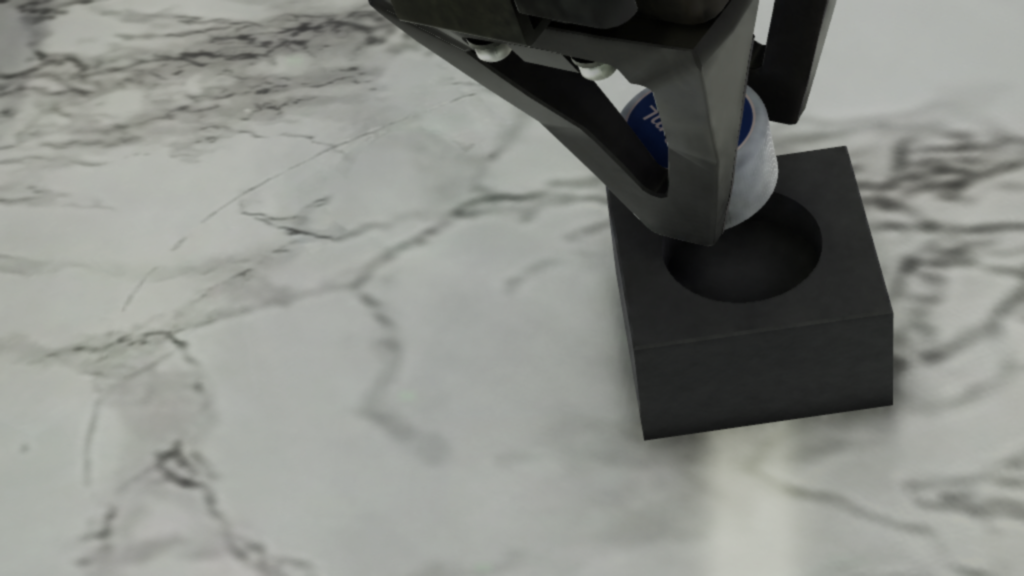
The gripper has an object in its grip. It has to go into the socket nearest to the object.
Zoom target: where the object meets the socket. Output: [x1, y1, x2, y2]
[530, 0, 970, 440]
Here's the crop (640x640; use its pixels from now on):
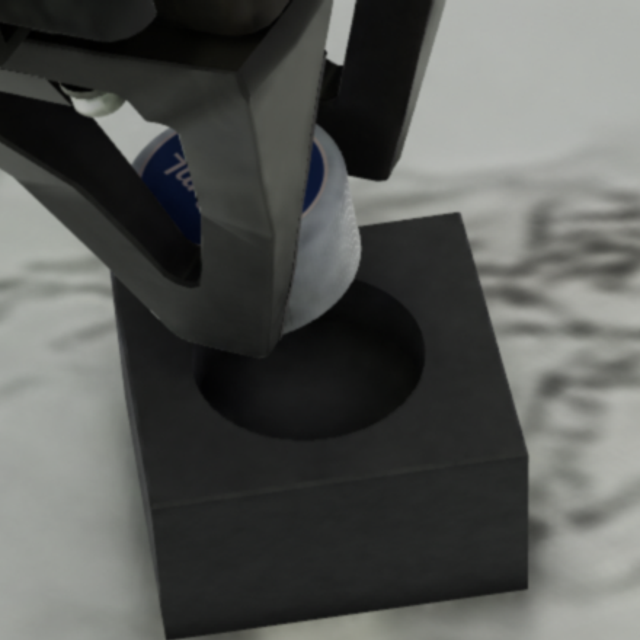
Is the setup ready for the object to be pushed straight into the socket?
Not yet. Swing the object's rear end 5.0° to the right, pivoting on its leading end. Move the object 7.2 mm to the right and 4.8 mm toward the viewer. Then guide it straight in.
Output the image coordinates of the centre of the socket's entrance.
[307, 355]
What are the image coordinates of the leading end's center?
[247, 260]
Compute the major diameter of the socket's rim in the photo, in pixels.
234 px
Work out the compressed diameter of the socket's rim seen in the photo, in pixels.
165 px
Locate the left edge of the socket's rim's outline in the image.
[191, 363]
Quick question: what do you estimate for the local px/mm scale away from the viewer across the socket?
5.2
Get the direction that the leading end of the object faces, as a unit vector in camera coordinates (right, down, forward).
[0.20, 0.66, 0.73]
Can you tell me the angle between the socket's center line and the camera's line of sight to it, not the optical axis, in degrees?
44.4°
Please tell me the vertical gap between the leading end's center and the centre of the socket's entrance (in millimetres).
14.1 mm
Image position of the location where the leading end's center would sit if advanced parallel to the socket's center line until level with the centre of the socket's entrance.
[253, 333]
